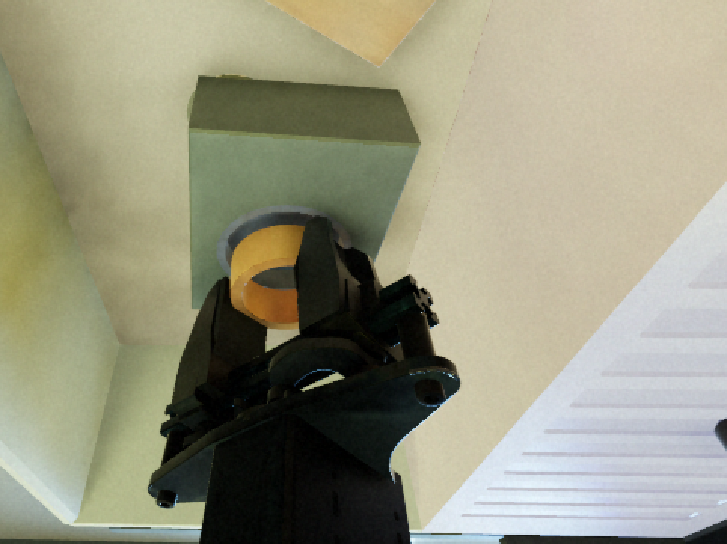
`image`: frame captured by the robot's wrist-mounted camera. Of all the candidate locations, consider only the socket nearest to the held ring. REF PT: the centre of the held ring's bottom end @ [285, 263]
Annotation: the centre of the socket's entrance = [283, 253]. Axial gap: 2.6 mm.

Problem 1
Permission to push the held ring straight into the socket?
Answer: No. Swing the held ring's rear end 3° to the far side, pivoting on its leading end. Shift the held ring 3 mm to the near side. Then push it straight in.
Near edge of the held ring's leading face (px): [283, 224]
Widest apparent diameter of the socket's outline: 119 px
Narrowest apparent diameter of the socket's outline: 76 px
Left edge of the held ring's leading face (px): [231, 265]
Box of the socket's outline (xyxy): [224, 212, 343, 288]
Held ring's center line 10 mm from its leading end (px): [286, 284]
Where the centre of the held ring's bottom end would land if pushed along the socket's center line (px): [284, 257]
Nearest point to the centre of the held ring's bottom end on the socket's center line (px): [284, 258]
